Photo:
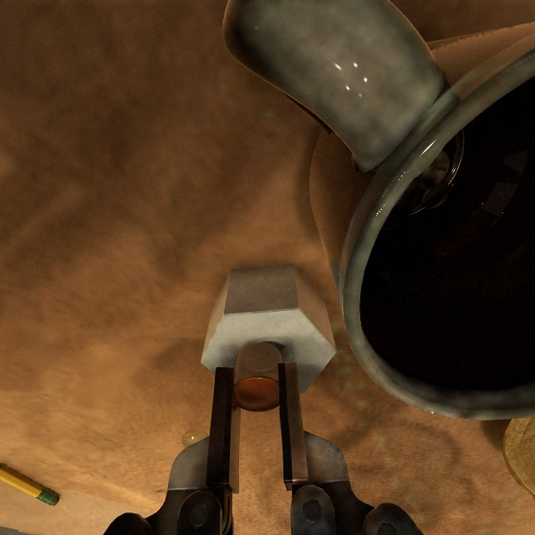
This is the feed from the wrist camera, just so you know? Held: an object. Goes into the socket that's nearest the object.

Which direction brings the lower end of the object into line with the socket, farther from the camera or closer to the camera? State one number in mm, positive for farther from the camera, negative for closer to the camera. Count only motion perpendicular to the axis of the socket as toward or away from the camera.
2.5
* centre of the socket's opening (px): (268,358)
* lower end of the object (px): (259,356)
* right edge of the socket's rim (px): (291,358)
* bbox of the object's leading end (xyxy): [237, 341, 281, 371]
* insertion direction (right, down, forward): [-0.01, -0.53, 0.85]
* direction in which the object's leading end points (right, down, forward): [0.00, -0.54, 0.84]
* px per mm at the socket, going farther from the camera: 1.6
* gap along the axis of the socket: 1.6 mm
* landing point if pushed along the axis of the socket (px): (259,353)
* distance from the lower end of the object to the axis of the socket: 4.4 mm
